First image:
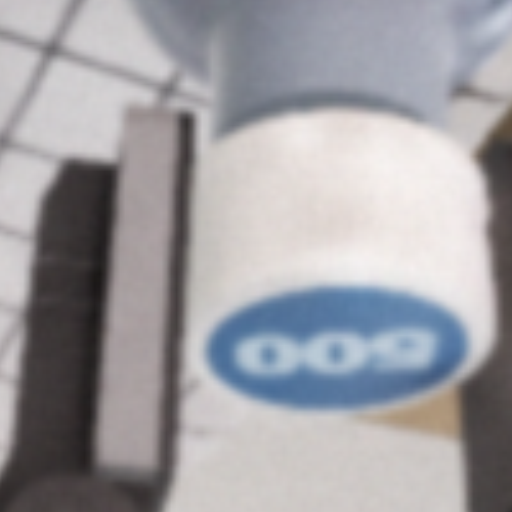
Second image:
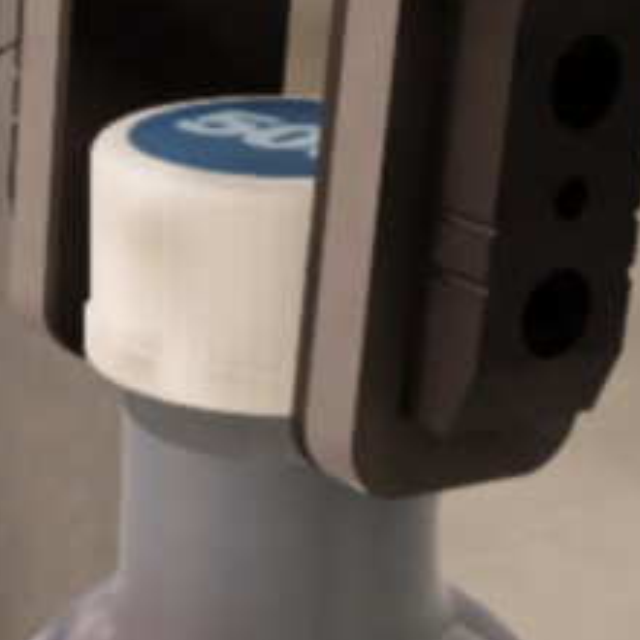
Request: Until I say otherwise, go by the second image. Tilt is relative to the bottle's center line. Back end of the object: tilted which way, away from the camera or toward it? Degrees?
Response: Away from the camera, 5°
